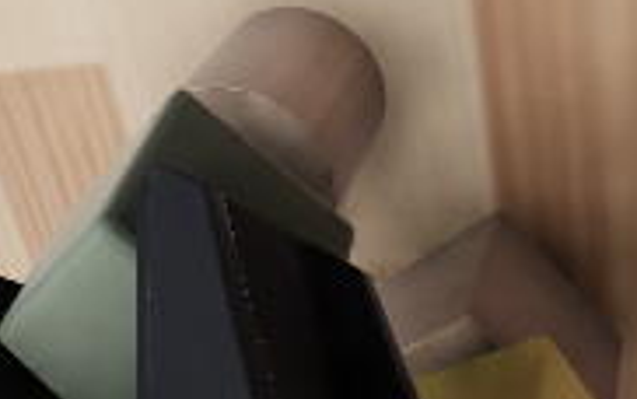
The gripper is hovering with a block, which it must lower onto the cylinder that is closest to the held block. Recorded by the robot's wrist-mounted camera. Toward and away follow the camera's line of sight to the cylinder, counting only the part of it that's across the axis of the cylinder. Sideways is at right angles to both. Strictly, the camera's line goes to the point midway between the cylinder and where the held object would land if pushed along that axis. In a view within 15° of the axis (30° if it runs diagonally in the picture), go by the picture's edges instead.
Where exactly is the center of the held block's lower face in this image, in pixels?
[206, 223]
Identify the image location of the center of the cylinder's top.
[230, 188]
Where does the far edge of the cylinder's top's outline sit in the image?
[182, 254]
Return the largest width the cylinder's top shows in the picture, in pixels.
216 px
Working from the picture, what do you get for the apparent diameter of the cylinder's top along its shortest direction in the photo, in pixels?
175 px
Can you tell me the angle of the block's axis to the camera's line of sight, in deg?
38°
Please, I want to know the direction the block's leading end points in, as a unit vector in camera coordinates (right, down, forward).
[0.27, -0.60, 0.76]
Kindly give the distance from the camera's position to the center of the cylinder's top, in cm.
13.1 cm
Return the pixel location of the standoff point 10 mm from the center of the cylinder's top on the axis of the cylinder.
[202, 227]
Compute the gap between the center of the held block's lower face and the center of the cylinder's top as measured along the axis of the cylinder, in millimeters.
9.2 mm
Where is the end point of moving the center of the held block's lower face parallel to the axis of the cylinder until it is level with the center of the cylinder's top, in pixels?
[231, 187]
